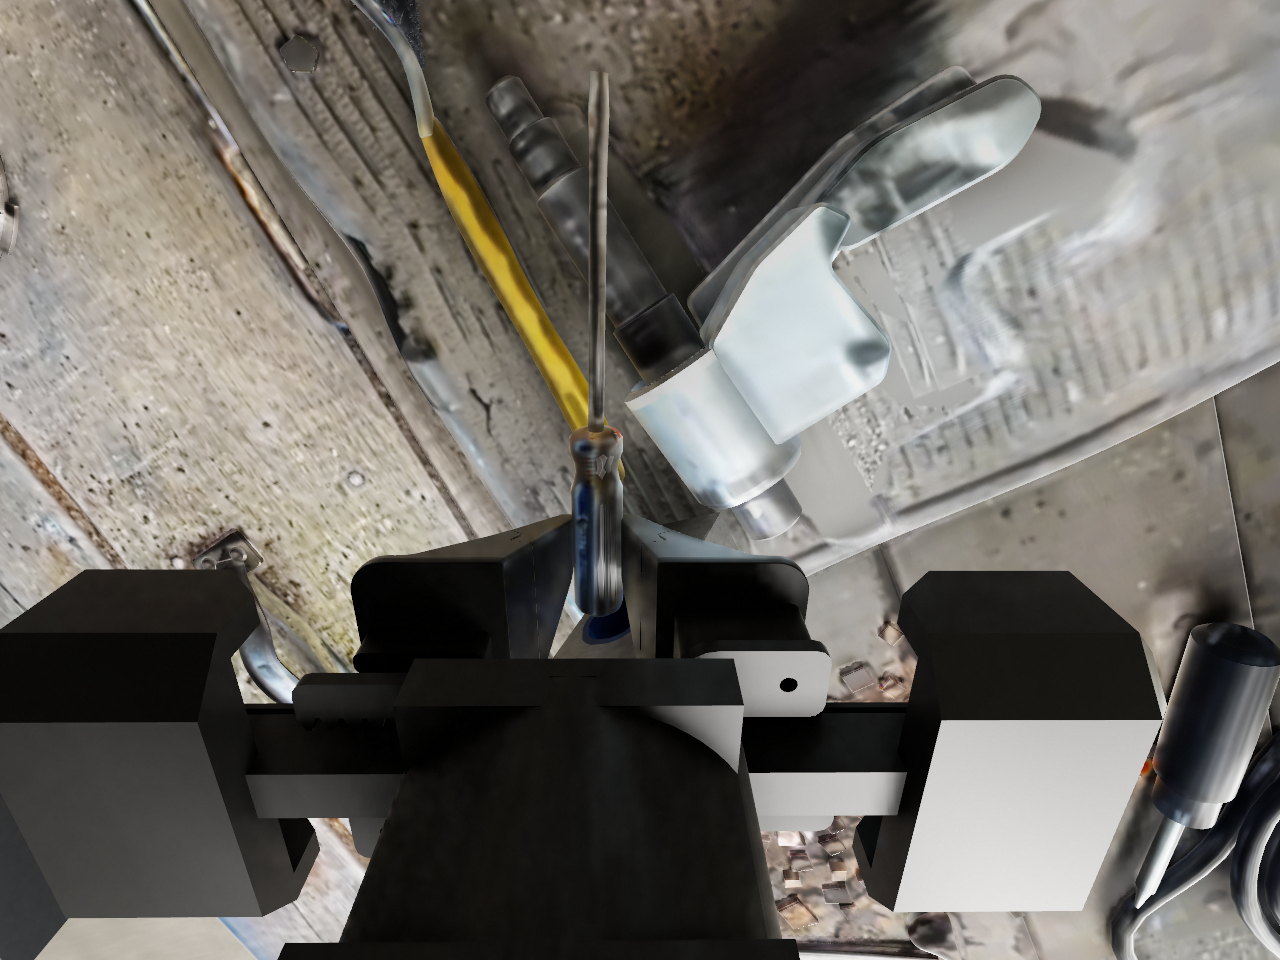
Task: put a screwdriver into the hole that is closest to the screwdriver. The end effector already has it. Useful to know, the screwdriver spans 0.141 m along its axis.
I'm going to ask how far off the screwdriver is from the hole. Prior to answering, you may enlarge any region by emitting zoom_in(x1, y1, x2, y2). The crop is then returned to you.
zoom_in(460, 450, 750, 740)
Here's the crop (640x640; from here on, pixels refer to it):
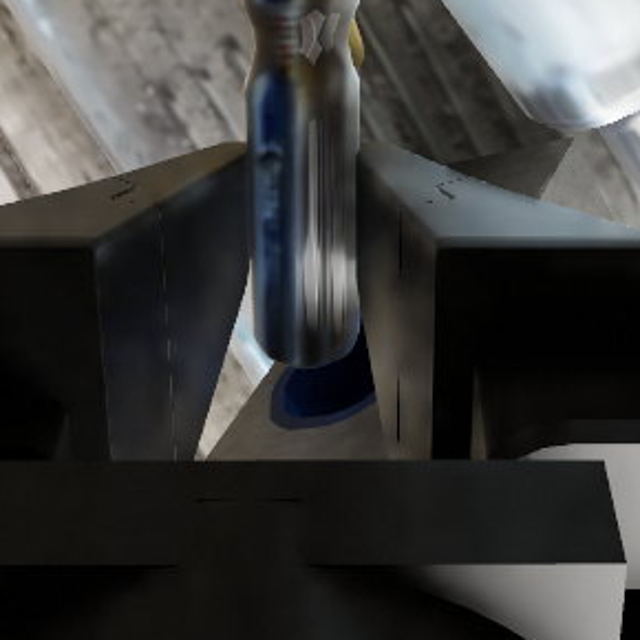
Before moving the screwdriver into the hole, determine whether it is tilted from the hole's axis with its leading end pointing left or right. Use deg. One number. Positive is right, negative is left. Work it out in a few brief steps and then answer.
Leading end at [306, 351]
30 mm back along its center line: [304, 153]
If it were straight, that would be at [200, 172]
The difference has a component of 98.3 px right
At about 7.75 px/mm, that's 98.3 / 7.75 = 12.7 mm
Its back end leans asin(12.7 / 30) = 25° that way, so its leading end points left
Final answer: -25
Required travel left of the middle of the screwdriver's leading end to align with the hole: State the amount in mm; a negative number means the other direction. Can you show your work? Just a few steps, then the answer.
Leading end at [306, 351], hole at [345, 368]
Gap along the axis ≈ 5.0 mm
Pushed straight in, it lands at [322, 380]
Its miss has a component of 25.7 px left
Scale that way ≈ 7.33 px/mm
Offset = 25.7 / 7.33 = 3.5 mm
Final answer: -3.5
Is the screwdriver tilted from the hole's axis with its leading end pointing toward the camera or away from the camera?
Away
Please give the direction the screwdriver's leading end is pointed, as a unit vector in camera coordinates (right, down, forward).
[-0.02, 0.93, 0.38]
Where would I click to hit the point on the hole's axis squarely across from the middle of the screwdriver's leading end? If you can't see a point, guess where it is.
[329, 340]
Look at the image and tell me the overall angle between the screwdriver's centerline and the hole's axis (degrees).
27
